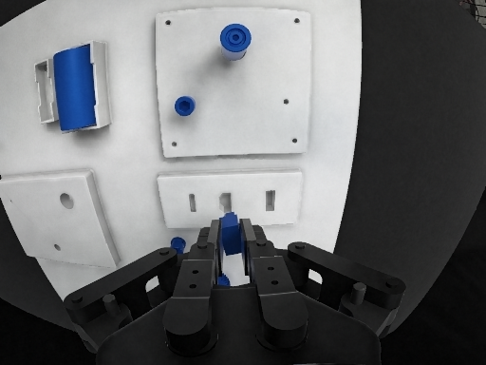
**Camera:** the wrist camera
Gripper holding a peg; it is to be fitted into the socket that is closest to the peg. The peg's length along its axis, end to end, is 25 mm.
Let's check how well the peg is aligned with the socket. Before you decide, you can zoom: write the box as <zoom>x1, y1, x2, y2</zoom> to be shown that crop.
<zoom>180, 160, 280, 260</zoom>
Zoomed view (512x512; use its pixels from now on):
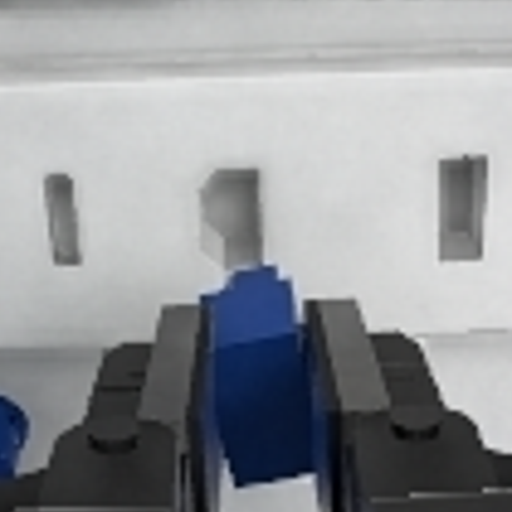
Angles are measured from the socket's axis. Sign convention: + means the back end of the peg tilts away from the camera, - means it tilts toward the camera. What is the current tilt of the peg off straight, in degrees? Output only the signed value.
-6.8
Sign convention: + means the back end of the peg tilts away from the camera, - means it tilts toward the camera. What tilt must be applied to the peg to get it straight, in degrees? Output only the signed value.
+6.8
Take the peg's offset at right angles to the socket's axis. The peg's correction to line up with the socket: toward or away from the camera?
Toward
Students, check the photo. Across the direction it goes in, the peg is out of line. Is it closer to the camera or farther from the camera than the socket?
Farther
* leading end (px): (259, 320)
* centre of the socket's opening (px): (228, 221)
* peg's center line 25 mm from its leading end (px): (264, 411)
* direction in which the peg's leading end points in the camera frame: [-0.07, -0.30, 0.95]
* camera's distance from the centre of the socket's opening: 19.0 cm
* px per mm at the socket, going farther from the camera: 5.4
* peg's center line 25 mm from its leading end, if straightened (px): (264, 430)
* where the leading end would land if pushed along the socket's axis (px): (256, 234)
